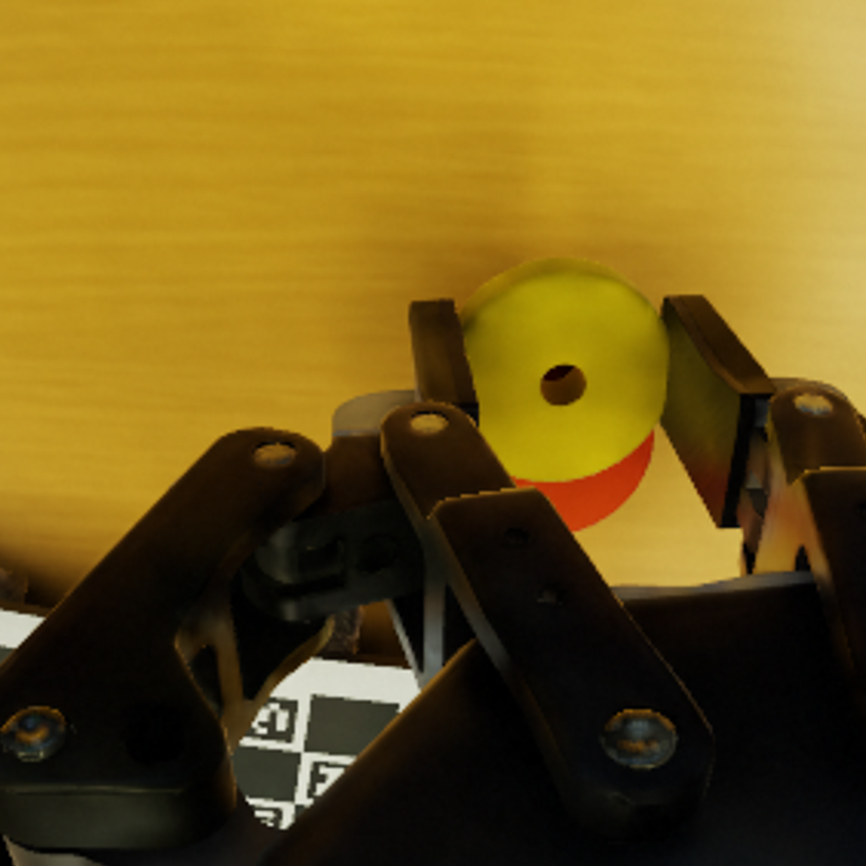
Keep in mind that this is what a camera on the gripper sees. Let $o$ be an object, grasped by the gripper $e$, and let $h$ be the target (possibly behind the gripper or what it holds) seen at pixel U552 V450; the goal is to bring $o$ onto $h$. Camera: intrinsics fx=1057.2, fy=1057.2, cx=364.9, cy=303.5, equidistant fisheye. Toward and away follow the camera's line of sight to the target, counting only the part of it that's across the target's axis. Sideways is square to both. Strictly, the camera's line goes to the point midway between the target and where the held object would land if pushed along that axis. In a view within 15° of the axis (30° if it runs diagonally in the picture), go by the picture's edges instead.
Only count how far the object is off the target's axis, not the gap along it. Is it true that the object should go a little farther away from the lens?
Yes
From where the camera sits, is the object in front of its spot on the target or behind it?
in front
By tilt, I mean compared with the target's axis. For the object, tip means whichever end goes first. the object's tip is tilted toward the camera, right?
yes
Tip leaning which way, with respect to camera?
Toward the camera.
